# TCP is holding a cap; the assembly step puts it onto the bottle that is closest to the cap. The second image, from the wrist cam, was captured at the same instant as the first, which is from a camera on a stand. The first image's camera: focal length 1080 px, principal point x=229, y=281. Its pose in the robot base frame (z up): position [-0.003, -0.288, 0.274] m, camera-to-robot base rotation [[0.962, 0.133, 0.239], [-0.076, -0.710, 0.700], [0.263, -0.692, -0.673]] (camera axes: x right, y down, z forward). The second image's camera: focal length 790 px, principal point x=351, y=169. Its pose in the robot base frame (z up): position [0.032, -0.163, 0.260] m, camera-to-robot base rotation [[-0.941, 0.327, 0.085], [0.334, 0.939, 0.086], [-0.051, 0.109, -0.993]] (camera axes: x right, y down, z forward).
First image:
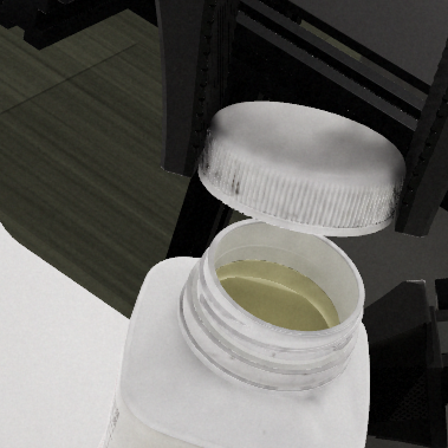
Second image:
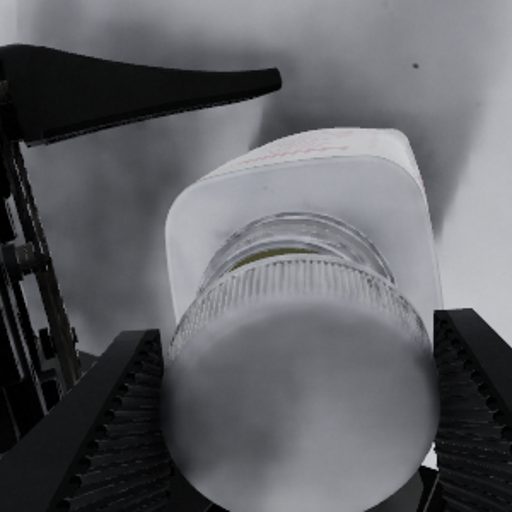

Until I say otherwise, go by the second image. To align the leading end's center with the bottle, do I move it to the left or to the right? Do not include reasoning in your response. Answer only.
left
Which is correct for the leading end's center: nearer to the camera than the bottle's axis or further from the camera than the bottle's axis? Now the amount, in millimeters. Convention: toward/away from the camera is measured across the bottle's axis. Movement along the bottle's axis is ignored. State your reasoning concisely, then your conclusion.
The second image: leading end at x=301, y=371, bottle at x=288, y=336
The first image: leading end at x=296, y=190, bottle at x=287, y=273
Let g be the gap along the axis, d the offset away from the second image's camera, and s the offset to the right in the second image
s ≈ 3.9 mm
In the second image it looks 4.0 mm out along the axis: 0.34 g + 0.94 d - 0.04 s = 4.0
In the first image it looks 15.9 mm out along the axis: 0.76 g + 0.62 d + 0.19 s = 15.9
Solving: g = 23.2 mm, d = -4.0 mm
=> nearer, 4.0 mm
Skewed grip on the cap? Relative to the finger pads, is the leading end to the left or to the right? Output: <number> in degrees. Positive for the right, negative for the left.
0
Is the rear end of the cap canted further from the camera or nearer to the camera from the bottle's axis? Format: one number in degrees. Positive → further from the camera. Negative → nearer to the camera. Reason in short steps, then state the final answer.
Leading end at x=301, y=371
10 mm back along its center line: x=302, y=414
If it were straight, that would be at x=293, y=397
The difference has a component of 13.7 px further from the camera
At about 6.94 px/mm, that's 13.7 / 6.94 = 2.0 mm
Its rear end leans asin(2.0 / 10) = 12° that way, so its leading end points nearer to the camera
=> 12
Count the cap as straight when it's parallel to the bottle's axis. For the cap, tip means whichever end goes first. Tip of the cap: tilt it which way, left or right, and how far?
11° to the right
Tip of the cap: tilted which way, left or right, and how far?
11° to the left
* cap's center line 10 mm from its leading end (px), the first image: x=308, y=143
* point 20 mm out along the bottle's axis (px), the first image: x=317, y=204
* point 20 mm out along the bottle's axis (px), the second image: x=271, y=378
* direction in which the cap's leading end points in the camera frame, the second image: [-0.07, -0.36, 0.93]
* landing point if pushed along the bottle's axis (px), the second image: x=316, y=324
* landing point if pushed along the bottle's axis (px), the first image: x=263, y=271
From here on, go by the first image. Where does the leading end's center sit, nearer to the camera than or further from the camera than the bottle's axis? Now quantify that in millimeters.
nearer, 2.5 mm
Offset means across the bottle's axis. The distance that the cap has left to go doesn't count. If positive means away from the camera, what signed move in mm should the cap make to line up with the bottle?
+2.5 mm
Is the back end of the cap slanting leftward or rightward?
It slants leftward.
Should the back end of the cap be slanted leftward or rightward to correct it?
It should be slanted rightward.
